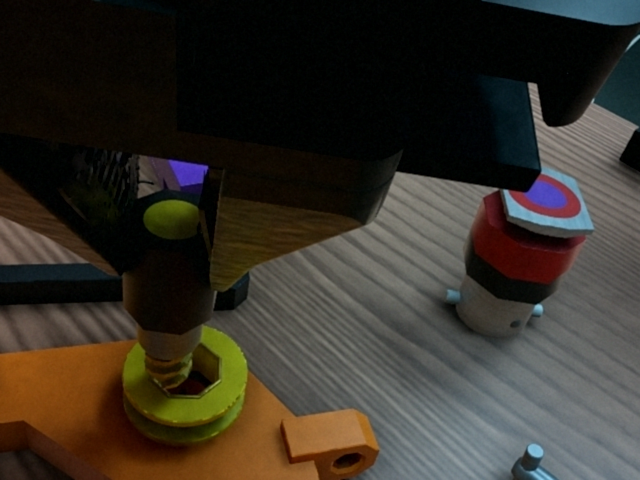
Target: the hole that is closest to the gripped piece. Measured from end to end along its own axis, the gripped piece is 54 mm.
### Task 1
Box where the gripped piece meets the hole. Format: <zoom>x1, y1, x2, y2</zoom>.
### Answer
<zoom>40, 250, 270, 480</zoom>
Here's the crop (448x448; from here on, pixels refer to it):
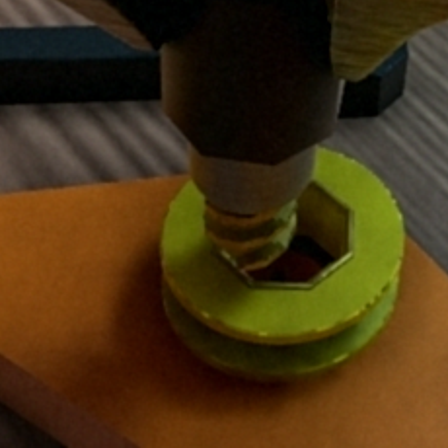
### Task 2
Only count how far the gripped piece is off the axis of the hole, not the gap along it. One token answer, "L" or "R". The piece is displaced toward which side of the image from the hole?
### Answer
L
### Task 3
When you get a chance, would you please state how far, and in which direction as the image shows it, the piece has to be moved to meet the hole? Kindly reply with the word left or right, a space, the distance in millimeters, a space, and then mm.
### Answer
right 5 mm
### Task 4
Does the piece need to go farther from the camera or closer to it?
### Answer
Farther from the camera, by 4 mm.
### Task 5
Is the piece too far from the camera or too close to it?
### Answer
Too close to the camera, by 4 mm.
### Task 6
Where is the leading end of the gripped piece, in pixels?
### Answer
[249, 238]
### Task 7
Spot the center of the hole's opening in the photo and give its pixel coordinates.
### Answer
[284, 230]
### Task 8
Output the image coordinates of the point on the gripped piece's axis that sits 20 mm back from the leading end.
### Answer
[253, 141]
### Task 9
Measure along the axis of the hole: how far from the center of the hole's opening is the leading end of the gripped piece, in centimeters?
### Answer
0.4 cm
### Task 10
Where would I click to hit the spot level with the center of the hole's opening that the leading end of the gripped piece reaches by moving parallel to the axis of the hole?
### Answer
[248, 256]
